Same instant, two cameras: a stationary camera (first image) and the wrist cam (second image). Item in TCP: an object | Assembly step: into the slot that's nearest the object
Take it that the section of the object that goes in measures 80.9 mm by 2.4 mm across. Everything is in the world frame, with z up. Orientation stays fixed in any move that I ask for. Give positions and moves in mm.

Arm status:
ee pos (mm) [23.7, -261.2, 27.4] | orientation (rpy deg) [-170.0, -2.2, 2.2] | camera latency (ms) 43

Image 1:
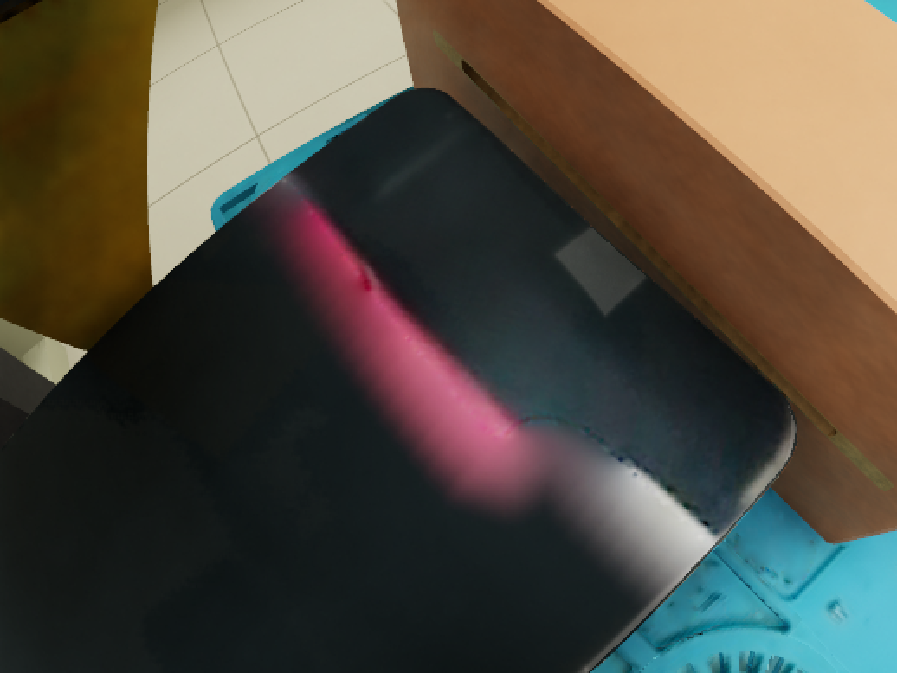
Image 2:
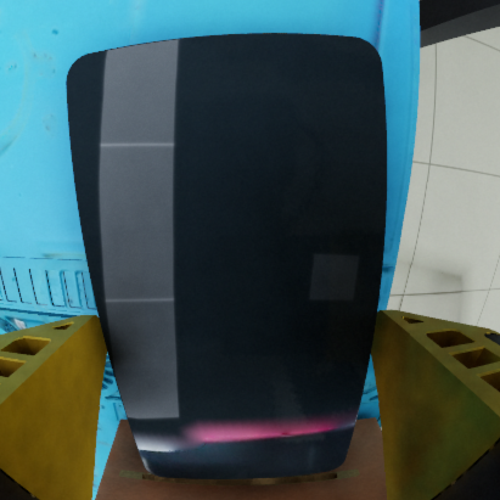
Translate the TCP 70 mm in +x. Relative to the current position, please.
[70.0, 0.0, 0.0]

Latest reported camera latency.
43 ms
